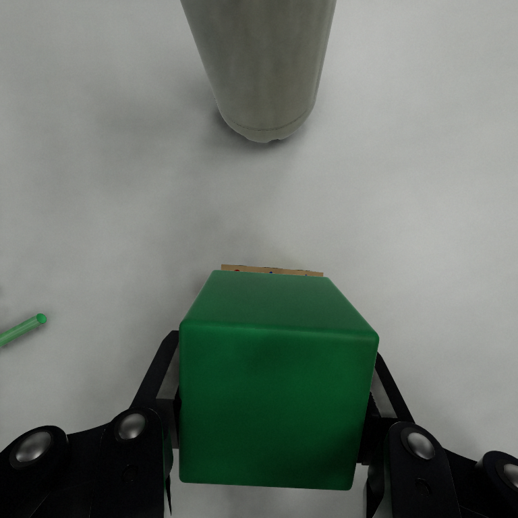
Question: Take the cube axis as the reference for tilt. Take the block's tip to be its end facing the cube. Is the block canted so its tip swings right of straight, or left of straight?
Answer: Left

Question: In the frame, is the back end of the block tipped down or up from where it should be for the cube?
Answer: down

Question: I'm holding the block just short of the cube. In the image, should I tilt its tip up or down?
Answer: Down

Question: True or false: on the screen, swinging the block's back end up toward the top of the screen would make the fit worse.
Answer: False
